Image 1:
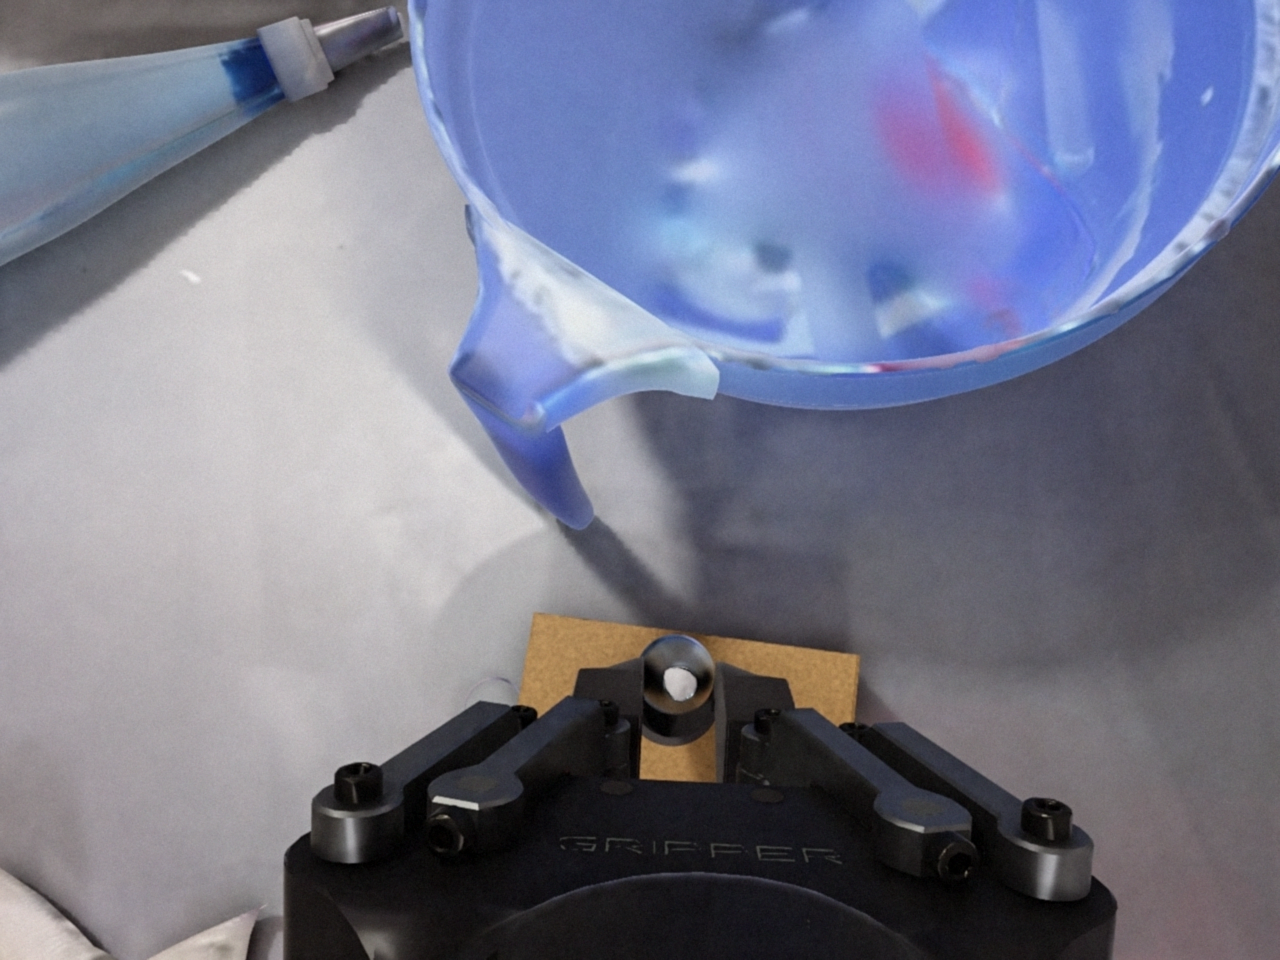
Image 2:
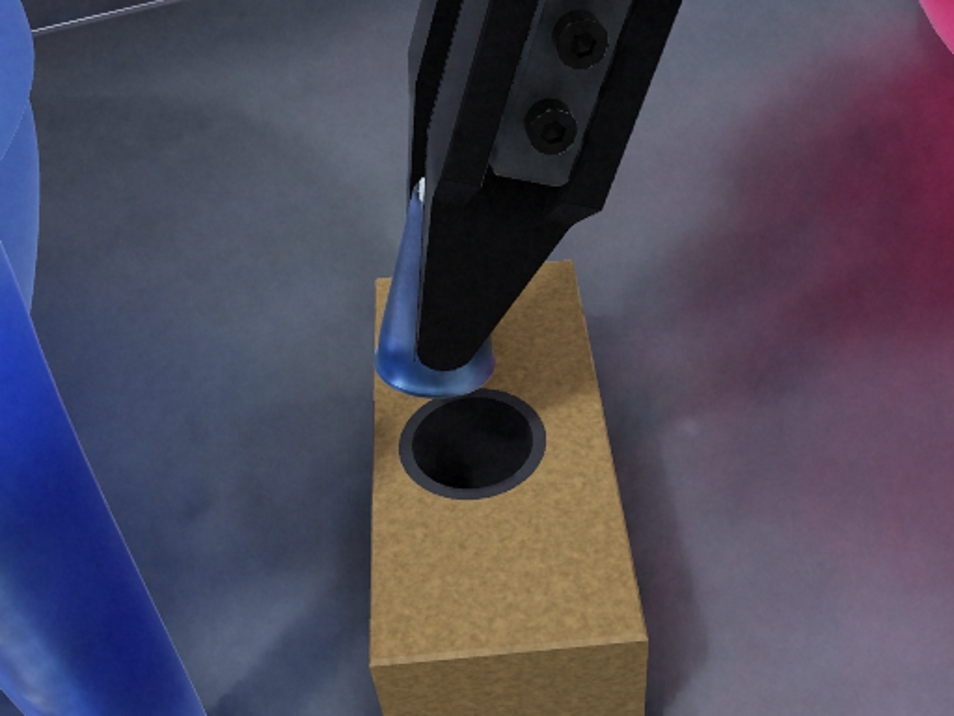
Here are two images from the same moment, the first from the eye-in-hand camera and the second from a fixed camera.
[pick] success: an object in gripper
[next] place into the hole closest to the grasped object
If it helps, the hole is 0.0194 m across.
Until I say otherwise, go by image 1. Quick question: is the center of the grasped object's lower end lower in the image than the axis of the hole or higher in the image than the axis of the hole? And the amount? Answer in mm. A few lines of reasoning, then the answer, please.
Leading end at (675,674), hole at (672,696)
Gap along the axis ≈ 16.8 mm
Pushed straight in, it lands at (681,680)
Its miss has a component of 16.1 px up in the image
Scale that way ≈ 4.14 px/mm
Offset = 16.1 / 4.14 = 3.9 mm
=> higher, 3.9 mm

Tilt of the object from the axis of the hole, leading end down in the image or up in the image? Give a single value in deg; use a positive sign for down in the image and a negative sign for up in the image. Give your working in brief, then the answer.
Leading end at (675,674)
30 mm back along its center line: (680,683)
If it were straight, that would be at (662,660)
The difference has a component of 23.0 px down in the image
At about 5.02 px/mm, that's 23.0 / 5.02 = 4.6 mm
Its back end leans asin(4.6 / 30) = 9° that way, so its leading end points up in the image
=> -9

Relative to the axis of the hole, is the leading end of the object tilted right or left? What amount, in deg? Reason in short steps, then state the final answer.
Leading end at (675,674)
30 mm back along its center line: (680,683)
If it were straight, that would be at (662,660)
The difference has a component of 17.3 px right
At about 4.94 px/mm, that's 17.3 / 4.94 = 3.5 mm
Its back end leans asin(3.5 / 30) = 7° that way, so its leading end points left
=> left, 7°
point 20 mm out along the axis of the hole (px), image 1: (664,690)
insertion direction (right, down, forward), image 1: [0.12, 0.27, 0.95]
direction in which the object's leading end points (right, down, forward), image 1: [0.00, 0.13, 0.99]
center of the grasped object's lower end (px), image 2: (434,361)
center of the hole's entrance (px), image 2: (472,441)
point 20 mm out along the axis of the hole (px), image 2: (460,351)
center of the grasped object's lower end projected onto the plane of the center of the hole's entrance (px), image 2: (445,436)

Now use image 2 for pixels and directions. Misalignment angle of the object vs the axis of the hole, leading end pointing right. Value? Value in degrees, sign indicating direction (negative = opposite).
-8

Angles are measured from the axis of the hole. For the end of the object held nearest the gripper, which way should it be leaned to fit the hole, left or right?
left
